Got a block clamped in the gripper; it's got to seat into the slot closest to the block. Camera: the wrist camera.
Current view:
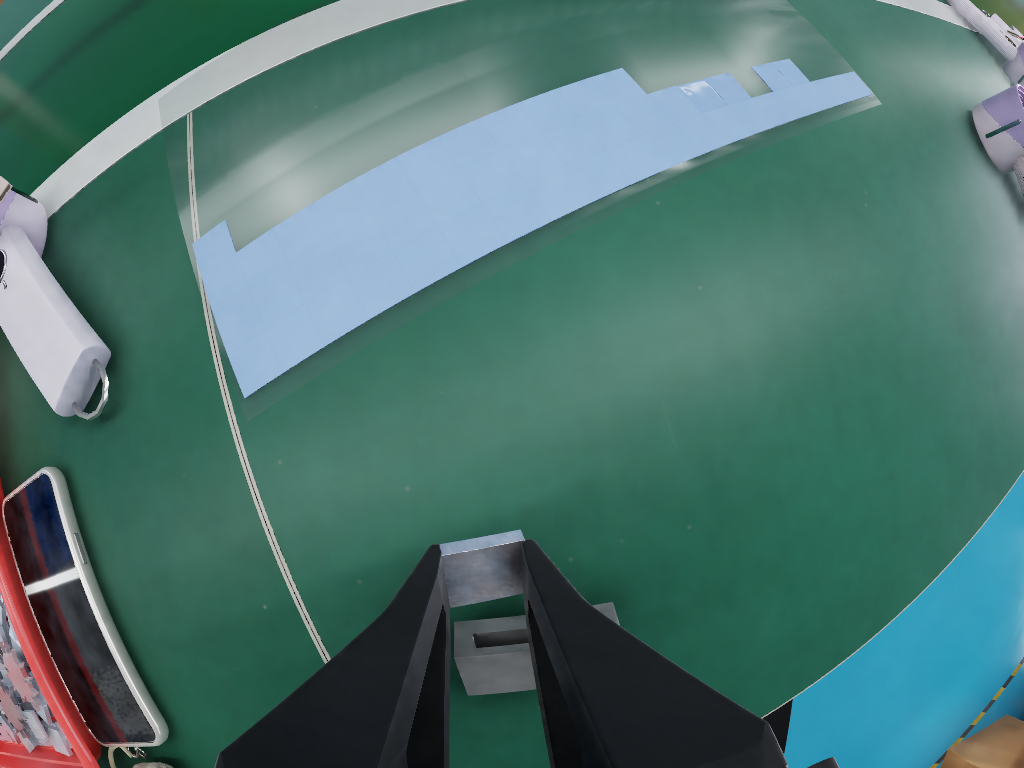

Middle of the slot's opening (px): (506, 637)
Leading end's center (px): (486, 595)
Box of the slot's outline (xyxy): [472, 626, 541, 648]
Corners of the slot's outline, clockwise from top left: (472, 633), (539, 626), (541, 641), (472, 648)
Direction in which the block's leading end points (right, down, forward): [0.02, 0.91, 0.42]
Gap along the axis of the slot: 31.6 mm
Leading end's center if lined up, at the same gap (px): (496, 577)
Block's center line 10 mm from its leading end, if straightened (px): (481, 571)
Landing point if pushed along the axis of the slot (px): (498, 654)
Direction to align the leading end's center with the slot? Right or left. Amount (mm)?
3.4 mm right
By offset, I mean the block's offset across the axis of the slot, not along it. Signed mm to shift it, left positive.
-3.4 mm
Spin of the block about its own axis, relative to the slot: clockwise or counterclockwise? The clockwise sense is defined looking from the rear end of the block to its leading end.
Counterclockwise
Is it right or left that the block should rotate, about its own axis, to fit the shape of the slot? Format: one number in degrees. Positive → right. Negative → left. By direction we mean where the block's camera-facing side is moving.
-10.6
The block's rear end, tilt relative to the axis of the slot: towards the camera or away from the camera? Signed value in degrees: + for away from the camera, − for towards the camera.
1.4
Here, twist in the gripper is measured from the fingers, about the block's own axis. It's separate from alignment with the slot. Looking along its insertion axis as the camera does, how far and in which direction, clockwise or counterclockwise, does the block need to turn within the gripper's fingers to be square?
It needs to turn 10.5° clockwise in the fingers.
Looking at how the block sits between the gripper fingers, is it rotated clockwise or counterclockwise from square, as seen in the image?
Counterclockwise
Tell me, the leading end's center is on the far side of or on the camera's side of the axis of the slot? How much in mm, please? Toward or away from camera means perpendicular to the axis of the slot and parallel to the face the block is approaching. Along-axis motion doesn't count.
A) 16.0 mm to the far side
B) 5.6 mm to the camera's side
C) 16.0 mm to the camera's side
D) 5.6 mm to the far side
B
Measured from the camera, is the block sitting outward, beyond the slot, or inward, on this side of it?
Inward
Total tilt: 3.9 degrees
